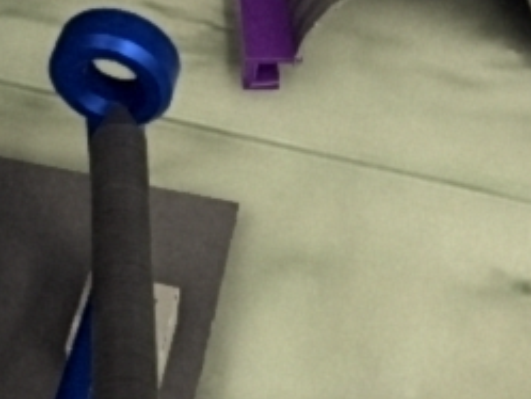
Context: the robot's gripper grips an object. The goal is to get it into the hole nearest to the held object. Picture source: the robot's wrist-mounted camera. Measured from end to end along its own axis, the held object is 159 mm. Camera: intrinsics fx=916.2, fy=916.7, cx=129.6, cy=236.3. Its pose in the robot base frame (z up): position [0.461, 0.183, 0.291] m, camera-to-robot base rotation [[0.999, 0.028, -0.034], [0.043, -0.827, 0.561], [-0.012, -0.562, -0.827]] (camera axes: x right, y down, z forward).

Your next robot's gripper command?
Swing the object's rear end 15° left and 6° away from the camera, pivoting on its leading end. Move the object 4 mm left and 3 mm toward the camera. Then guide it straight in.
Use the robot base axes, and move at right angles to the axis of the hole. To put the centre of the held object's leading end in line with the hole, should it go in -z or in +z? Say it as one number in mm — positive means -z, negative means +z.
-4
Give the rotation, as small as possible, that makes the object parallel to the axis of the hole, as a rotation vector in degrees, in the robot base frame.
[2, 0, -16]
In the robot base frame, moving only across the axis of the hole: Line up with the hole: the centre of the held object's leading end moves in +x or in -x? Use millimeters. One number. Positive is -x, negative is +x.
+3
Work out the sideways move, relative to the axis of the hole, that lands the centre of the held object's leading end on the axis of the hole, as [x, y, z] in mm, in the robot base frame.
[-2.7, 0.6, 4.2]
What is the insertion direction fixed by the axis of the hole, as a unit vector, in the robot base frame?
[0.20, 0.98, 0.00]
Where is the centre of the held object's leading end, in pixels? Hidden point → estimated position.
(118, 110)
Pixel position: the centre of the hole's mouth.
(107, 89)
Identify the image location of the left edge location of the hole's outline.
(71, 76)
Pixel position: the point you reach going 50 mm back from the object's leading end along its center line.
(123, 306)
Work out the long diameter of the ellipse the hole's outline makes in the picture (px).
76 px
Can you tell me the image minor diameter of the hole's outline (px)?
50 px
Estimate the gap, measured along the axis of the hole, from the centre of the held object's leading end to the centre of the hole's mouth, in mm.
2 mm
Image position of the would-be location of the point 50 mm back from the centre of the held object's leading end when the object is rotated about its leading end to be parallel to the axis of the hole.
(51, 303)
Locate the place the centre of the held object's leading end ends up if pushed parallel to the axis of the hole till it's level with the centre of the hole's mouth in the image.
(120, 104)
